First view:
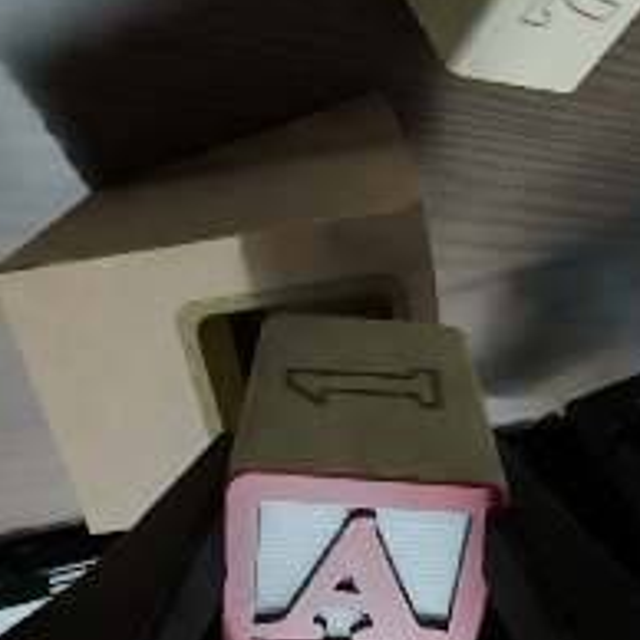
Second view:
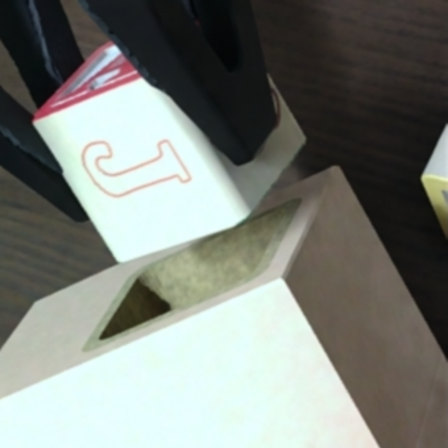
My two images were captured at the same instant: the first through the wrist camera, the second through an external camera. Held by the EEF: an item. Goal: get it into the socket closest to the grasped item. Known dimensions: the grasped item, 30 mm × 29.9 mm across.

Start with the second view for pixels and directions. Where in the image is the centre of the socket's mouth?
(193, 273)
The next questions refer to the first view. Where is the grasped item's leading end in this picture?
(357, 401)
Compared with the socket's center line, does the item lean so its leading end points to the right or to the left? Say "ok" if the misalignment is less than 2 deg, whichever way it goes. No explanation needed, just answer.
ok
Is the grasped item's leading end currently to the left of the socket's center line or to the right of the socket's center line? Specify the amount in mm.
right, 7.9 mm
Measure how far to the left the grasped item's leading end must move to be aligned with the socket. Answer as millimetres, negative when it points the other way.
7.9
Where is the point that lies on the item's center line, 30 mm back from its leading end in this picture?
(358, 578)
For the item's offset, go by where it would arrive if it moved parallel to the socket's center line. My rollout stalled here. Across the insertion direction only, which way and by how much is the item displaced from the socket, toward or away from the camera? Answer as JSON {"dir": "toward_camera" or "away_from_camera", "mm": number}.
{"dir": "toward_camera", "mm": 4.9}
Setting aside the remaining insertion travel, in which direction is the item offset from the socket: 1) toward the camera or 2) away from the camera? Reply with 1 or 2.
1
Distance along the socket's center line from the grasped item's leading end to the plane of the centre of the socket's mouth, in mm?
9.8 mm
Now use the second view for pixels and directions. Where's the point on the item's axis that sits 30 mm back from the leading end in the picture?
(125, 59)
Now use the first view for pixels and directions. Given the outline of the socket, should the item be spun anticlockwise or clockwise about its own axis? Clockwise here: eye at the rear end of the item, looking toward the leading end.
anticlockwise
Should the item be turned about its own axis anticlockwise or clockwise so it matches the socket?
anticlockwise
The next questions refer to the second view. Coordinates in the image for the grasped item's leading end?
(212, 201)
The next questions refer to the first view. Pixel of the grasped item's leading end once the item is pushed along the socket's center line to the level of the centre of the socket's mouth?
(358, 366)
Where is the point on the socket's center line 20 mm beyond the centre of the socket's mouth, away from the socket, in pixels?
(297, 470)
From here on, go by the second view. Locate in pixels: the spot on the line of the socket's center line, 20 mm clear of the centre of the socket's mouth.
(138, 177)
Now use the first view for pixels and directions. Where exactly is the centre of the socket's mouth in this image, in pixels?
(308, 388)
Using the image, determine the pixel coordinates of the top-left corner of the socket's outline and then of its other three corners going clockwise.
(191, 317), (388, 287), (417, 453), (237, 478)
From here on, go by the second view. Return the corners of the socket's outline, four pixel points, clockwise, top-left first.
(140, 271), (289, 204), (253, 275), (94, 344)
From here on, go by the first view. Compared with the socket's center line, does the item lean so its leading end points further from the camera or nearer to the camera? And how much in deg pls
nearer, 4 deg
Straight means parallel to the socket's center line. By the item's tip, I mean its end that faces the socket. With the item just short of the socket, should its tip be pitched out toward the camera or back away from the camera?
Back away from the camera
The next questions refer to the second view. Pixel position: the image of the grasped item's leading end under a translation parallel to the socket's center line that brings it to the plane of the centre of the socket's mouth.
(239, 248)
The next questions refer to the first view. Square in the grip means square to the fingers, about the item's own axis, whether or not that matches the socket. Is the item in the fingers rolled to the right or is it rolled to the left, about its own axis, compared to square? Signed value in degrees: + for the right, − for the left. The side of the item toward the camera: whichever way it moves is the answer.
6
